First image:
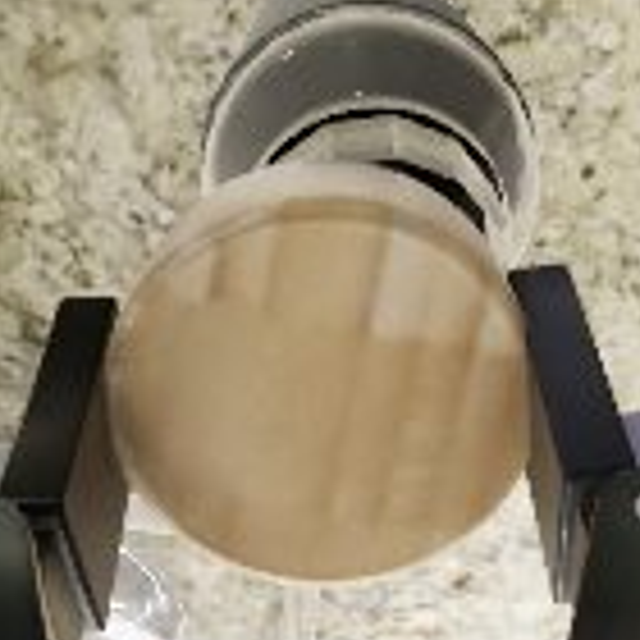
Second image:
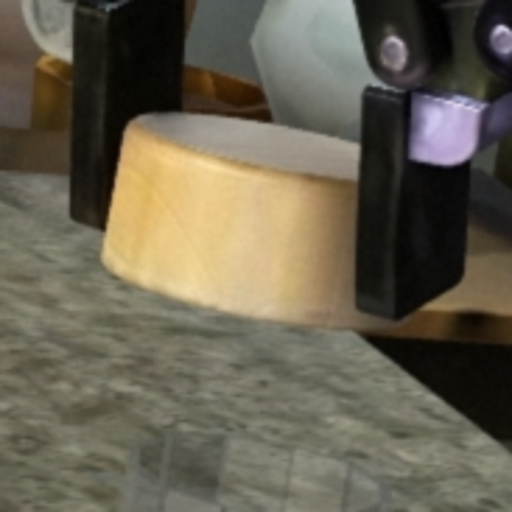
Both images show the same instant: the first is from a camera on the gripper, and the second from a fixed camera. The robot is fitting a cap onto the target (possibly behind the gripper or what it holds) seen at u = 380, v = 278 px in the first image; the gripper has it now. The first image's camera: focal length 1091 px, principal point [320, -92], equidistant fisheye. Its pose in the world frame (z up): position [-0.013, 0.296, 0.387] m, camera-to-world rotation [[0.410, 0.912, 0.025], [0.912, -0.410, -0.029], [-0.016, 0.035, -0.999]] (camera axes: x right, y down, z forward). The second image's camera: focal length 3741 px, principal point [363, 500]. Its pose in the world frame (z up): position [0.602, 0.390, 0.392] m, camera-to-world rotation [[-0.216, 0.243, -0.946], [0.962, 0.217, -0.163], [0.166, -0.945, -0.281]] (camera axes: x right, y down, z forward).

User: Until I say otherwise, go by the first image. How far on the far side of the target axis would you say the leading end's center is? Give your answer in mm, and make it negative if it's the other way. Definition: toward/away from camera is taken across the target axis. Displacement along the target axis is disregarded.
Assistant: -2.5

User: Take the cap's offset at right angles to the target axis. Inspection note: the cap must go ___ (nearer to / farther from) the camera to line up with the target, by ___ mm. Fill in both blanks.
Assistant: Farther from, 2.5 mm
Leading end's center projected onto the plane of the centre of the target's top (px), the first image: [326, 266]
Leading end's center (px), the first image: [324, 340]
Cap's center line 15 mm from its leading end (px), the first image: [322, 385]
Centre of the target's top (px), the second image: [260, 474]
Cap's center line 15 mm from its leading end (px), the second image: [273, 197]
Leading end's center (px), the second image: [255, 290]
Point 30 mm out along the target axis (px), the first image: [389, 361]

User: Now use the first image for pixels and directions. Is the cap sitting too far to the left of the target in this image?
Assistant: Yes

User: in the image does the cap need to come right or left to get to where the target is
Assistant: right
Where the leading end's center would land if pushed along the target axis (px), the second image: [228, 457]

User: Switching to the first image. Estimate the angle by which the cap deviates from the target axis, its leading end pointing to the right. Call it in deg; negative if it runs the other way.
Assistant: +0.3
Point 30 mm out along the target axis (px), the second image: [290, 291]

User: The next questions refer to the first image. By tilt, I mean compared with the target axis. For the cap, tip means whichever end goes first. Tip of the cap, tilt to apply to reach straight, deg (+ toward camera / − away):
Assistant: 3.3°

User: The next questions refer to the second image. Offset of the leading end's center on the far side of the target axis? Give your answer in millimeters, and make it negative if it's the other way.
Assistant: +6.6

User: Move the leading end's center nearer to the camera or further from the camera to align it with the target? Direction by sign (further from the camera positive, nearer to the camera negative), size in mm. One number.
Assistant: -6.6

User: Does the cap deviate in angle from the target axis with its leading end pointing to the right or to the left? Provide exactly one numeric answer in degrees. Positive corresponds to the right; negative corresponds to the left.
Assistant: -1.5

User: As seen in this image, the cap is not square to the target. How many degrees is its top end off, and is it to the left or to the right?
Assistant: 1.5 degrees, to the right
